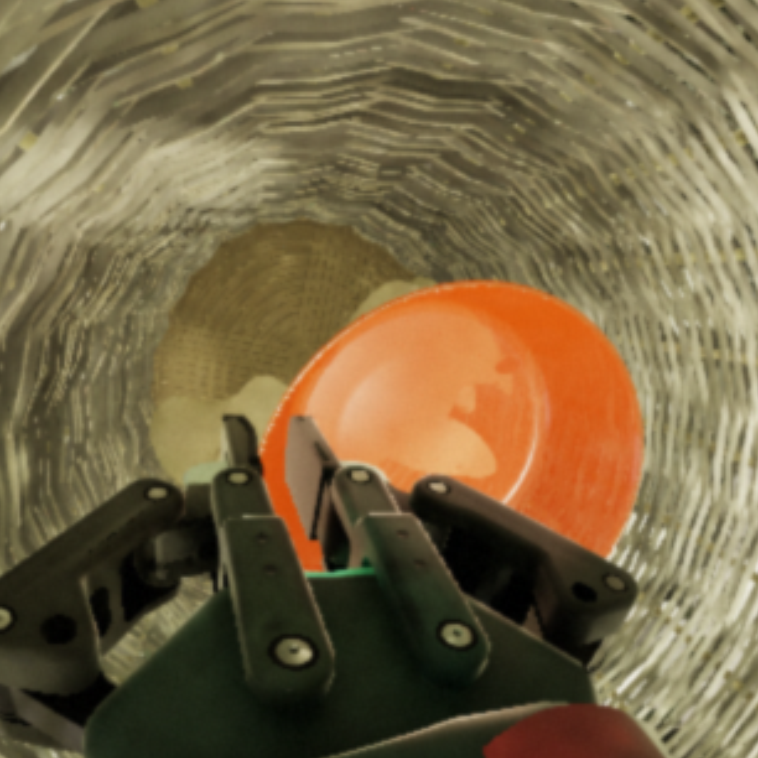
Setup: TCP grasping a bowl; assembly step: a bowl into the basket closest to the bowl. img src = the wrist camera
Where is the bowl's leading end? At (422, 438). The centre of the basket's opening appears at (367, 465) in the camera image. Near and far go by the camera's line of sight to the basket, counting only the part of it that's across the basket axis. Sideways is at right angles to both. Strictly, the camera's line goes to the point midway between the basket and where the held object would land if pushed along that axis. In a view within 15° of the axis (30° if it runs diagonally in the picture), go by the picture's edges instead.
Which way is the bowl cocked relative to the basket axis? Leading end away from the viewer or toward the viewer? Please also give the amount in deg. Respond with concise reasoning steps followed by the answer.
If it were straight, the bowl would be seen about 21° from end-on
It's seen about 28° from end-on
Its back end leans 28 - 21 = 7° away from the viewer, so its leading end points toward the viewer
=> toward, 7°
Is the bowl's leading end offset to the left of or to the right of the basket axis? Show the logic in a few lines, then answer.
Leading end at (422, 438), basket at (367, 465)
Gap along the axis ≈ 8.2 mm
Pushed straight in, it lands at (417, 431)
Its miss has a component of 60.0 px to the right
Scale that way ≈ 2.77 px/mm
Offset = 60.0 / 2.77 = 21.7 mm
=> right
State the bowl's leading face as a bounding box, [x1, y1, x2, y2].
[290, 303, 542, 552]
